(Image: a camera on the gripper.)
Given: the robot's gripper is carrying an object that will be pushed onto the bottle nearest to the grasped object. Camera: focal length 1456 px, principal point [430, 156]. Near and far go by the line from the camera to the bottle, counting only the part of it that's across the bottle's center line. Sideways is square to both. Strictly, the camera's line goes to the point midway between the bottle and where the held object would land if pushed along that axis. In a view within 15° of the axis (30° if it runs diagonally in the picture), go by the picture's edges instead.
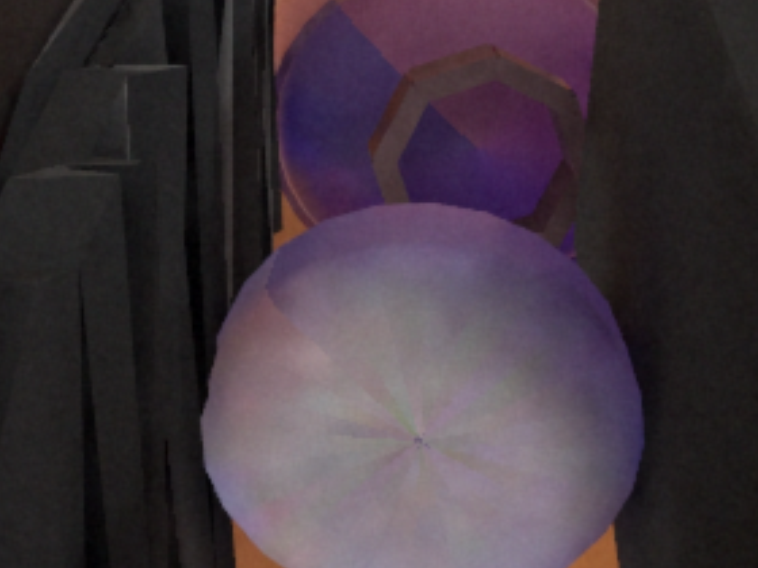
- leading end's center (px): [423, 370]
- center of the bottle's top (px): [487, 168]
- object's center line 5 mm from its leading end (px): [422, 416]
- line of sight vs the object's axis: 22°
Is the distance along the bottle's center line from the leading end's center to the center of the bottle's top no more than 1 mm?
no
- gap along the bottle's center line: 23.2 mm
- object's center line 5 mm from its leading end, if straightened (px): [435, 419]
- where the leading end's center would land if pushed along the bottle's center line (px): [382, 212]
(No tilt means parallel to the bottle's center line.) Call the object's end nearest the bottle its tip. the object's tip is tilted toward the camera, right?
no
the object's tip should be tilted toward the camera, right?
yes
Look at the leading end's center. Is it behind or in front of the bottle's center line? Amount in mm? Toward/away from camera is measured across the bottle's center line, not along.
0.2 mm behind
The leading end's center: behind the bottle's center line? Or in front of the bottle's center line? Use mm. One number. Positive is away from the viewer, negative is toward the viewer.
0.2
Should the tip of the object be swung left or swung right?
It should be swung left.
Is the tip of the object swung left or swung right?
It's swung right.
